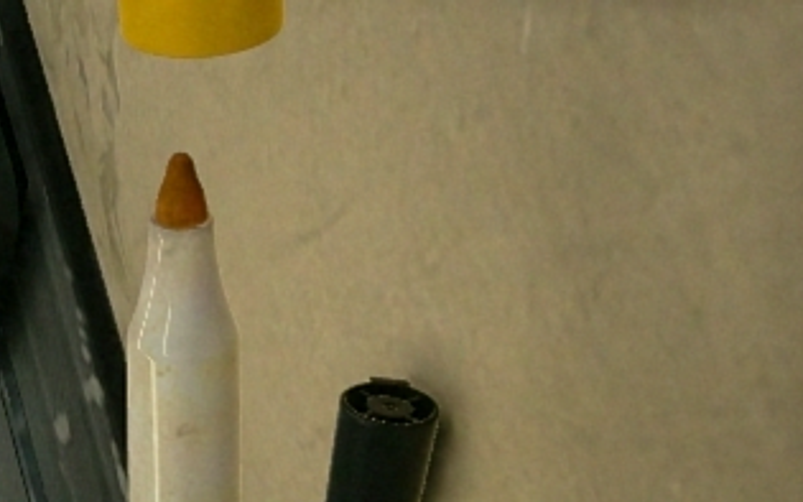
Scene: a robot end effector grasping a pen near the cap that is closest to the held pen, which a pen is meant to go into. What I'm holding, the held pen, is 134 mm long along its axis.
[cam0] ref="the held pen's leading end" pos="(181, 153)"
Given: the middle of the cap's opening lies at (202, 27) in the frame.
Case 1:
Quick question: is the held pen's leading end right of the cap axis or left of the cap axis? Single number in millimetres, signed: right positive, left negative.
-2.0
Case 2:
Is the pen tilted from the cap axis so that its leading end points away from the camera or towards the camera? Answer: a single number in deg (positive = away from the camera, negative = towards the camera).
3
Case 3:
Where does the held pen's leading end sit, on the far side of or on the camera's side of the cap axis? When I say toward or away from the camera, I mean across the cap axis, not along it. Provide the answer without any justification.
Camera's side
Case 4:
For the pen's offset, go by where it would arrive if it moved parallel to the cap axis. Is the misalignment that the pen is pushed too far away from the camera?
No
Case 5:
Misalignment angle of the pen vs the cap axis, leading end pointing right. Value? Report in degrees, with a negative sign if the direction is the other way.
3
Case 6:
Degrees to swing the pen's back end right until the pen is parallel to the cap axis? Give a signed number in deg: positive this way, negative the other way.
3
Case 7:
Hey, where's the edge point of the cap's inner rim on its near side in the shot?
(205, 54)
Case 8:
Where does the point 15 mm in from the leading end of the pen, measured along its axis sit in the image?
(183, 357)
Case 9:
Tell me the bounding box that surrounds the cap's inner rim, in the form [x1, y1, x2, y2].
[133, 2, 273, 54]
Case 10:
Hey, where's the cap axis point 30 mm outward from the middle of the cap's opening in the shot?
(227, 408)
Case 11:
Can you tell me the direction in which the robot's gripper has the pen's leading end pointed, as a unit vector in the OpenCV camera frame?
[-0.02, -0.84, -0.54]
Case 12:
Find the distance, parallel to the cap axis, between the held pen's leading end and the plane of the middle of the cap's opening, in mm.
6.0 mm
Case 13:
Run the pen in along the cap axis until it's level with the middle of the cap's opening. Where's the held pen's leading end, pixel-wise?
(174, 66)
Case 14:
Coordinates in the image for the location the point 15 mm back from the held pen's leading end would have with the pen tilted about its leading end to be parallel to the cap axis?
(196, 350)
